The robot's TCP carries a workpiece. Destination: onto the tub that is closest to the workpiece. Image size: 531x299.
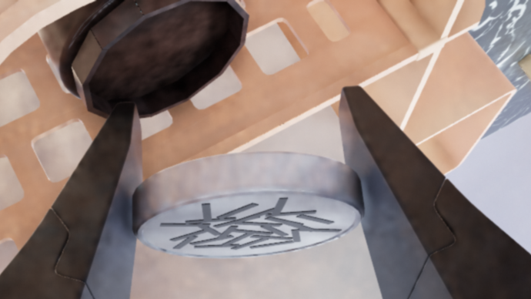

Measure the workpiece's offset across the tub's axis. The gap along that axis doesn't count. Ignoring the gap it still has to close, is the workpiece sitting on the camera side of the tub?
No

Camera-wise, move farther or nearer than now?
Nearer

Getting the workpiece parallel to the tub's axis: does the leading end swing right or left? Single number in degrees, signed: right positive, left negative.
-26

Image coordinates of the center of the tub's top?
x=169, y=63

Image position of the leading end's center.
x=246, y=193

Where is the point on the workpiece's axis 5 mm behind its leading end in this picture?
x=248, y=215

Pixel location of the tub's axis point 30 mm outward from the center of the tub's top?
x=235, y=169

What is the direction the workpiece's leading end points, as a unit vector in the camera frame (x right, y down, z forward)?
[-0.07, -0.93, 0.36]

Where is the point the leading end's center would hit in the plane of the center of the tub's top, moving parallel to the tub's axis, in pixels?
x=169, y=68

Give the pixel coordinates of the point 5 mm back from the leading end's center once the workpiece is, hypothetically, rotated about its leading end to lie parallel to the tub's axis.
x=258, y=212
